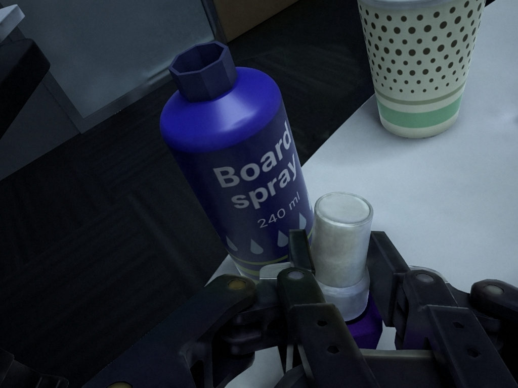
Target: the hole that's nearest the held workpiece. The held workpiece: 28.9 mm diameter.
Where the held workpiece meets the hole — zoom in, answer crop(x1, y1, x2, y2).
crop(250, 170, 450, 370)
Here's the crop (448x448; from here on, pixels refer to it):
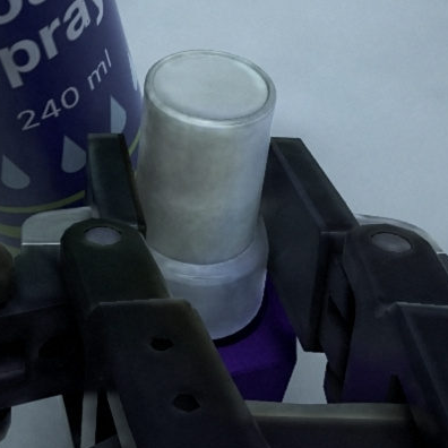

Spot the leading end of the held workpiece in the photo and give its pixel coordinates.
(185, 281)

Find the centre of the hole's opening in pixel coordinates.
(188, 283)

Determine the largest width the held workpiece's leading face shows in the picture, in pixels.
154 px

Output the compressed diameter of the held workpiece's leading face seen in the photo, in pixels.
111 px

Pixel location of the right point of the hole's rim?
(267, 306)

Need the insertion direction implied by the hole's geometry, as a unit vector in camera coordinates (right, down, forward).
[-0.05, 0.82, 0.58]

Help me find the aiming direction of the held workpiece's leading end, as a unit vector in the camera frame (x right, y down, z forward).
[0.01, 0.83, 0.56]

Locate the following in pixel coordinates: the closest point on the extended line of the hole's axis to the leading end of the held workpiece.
(190, 276)

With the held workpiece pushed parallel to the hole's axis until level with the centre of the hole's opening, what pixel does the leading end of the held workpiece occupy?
(183, 288)

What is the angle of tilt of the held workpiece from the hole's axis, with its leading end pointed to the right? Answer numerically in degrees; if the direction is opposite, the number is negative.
3.8

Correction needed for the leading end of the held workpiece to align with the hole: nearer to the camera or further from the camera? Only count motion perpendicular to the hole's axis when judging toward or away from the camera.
further

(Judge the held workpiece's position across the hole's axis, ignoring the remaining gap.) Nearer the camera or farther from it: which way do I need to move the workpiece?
Farther from it.
